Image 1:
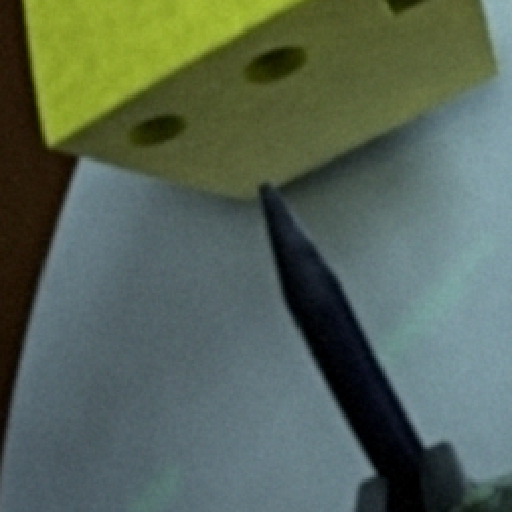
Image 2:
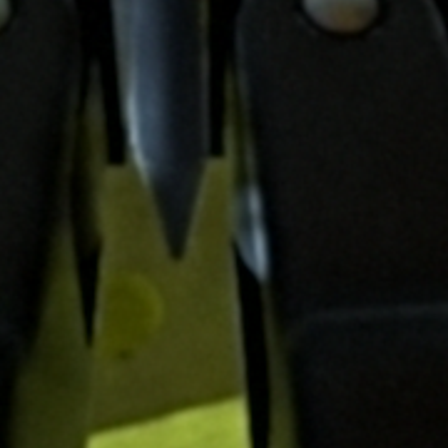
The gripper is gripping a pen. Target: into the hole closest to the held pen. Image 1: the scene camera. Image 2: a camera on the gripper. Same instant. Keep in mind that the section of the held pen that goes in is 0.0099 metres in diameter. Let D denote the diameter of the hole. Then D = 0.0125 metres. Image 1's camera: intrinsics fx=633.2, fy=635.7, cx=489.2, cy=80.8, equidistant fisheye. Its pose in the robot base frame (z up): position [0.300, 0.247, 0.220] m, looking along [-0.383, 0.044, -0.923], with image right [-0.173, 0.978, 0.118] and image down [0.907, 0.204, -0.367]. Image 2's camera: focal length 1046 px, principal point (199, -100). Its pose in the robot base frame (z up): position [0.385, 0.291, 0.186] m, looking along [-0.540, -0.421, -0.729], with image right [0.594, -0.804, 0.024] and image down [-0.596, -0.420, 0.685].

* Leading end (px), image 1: (263, 183)
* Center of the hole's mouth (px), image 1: (275, 65)
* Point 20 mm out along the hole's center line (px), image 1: (315, 169)
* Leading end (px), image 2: (177, 253)
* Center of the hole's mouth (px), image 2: (116, 312)
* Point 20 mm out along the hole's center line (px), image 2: (108, 240)
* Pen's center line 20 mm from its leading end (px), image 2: (174, 134)
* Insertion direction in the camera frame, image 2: [0.00, 0.73, 0.68]
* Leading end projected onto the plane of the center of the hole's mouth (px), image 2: (179, 321)
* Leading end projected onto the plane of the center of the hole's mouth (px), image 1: (227, 81)
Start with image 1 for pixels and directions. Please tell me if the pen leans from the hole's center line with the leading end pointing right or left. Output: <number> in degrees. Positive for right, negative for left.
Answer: -1.4
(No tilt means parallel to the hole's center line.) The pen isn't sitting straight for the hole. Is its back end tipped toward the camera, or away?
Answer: Away
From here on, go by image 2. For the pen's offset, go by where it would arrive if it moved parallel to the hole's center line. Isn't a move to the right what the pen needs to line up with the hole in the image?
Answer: No
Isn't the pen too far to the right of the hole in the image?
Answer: Yes
